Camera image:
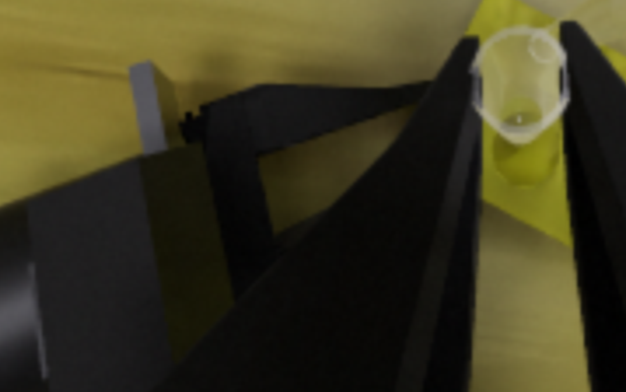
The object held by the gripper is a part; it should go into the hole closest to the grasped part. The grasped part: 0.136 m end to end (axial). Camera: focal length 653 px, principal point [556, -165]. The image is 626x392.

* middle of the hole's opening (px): [526, 148]
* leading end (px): [520, 120]
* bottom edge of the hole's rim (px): [526, 187]
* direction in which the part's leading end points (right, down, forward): [-0.05, 0.44, 0.90]
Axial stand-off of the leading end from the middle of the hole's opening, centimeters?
Hard to tell when looking along the axis: probably 0 to 2.3 cm. A side view would settle it.
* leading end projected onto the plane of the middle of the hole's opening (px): [518, 120]
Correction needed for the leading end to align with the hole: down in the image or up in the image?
down
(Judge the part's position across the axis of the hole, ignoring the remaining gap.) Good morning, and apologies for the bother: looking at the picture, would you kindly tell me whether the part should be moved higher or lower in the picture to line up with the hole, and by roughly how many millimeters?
Lower, by 9 mm
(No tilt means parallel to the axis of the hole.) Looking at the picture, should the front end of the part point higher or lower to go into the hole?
higher
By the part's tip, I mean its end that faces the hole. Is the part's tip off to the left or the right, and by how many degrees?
The right, 8°
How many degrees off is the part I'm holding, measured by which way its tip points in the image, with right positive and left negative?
8°
